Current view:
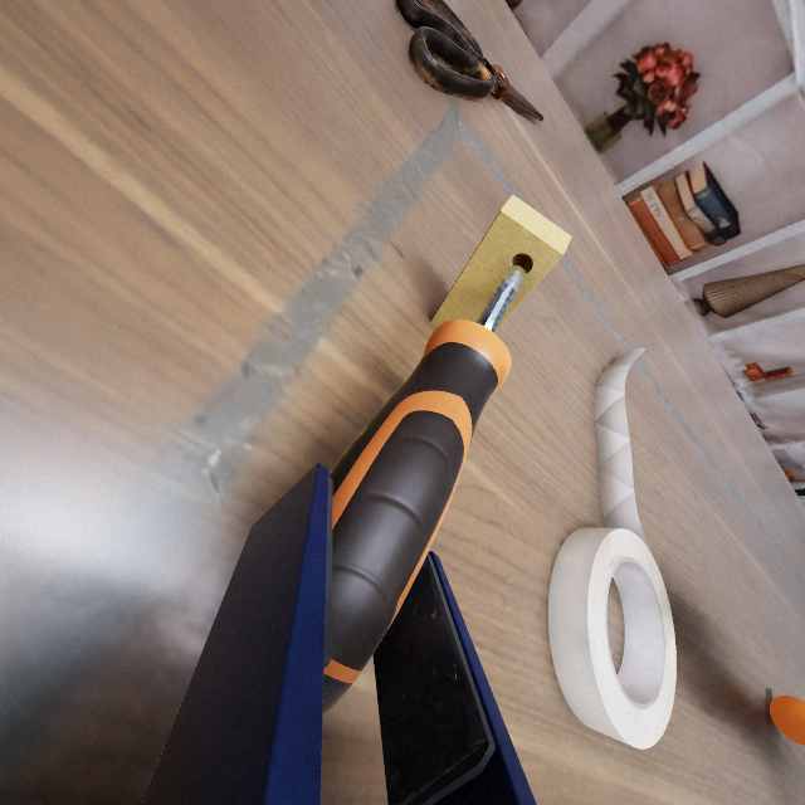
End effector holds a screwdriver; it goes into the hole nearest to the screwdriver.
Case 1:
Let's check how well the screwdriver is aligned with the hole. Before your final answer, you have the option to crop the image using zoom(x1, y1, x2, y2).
zoom(450, 210, 580, 340)
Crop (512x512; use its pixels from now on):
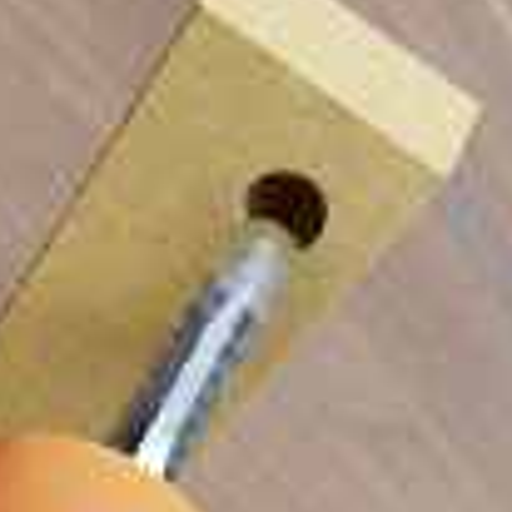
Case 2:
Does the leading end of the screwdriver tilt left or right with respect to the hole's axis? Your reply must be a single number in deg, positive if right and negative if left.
0
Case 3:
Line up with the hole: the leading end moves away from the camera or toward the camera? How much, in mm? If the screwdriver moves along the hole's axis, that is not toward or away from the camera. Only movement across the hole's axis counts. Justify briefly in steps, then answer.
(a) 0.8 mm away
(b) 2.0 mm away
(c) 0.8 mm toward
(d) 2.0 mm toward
Leading end at (261, 250), hole at (282, 213)
Gap along the axis ≈ 5.2 mm
Pushed straight in, it lands at (274, 228)
Its miss has a component of 17.1 px away from the camera
Scale that way ≈ 8.55 px/mm
Offset = 17.1 / 8.55 = 2.0 mm
=> d
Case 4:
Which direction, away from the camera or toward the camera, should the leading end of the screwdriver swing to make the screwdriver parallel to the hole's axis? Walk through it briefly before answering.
Leading end at (261, 250)
30 mm back along its center line: (158, 425)
If it were straight, that would be at (177, 394)
The difference has a component of 38.5 px away from the camera
At about 8.36 px/mm, that's 38.5 / 8.36 = 4.6 mm
Its rear end leans asin(4.6 / 30) = 9° that way, so its leading end points toward the camera
=> away
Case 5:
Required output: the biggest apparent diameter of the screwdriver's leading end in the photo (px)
75 px
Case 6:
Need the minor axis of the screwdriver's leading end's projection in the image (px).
63 px
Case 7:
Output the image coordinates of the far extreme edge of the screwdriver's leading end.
(245, 277)
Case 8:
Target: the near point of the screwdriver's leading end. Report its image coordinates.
(277, 222)
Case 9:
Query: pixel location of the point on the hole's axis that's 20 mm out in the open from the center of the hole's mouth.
(230, 302)
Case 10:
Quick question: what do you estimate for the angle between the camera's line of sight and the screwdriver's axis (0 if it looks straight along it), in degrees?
39°
